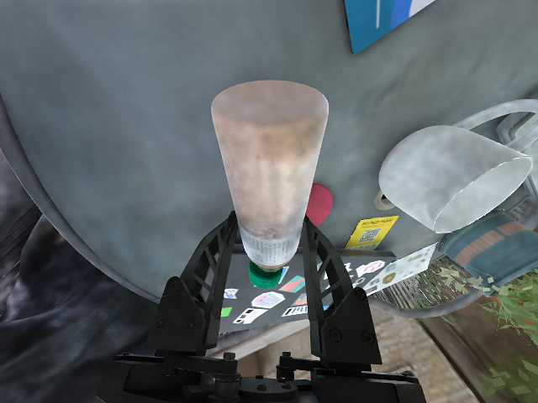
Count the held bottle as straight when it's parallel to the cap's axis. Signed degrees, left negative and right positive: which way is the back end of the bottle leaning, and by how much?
-4°
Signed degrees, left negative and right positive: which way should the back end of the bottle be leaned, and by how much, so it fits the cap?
+4°
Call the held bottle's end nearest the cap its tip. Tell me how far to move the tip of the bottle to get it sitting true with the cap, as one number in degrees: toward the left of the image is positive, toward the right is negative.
4°
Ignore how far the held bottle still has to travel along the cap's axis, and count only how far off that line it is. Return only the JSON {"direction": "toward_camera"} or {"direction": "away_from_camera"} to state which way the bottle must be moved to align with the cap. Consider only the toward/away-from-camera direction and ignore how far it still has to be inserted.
{"direction": "away_from_camera"}
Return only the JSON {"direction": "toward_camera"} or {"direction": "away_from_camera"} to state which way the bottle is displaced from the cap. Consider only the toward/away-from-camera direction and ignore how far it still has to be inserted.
{"direction": "toward_camera"}
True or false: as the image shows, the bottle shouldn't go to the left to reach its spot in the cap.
False
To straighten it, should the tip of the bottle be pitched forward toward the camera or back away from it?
The tip should be pitched forward toward the camera.
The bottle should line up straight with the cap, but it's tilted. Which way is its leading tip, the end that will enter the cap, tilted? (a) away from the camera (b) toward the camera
a
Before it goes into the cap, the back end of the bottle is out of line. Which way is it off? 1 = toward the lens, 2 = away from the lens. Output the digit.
1
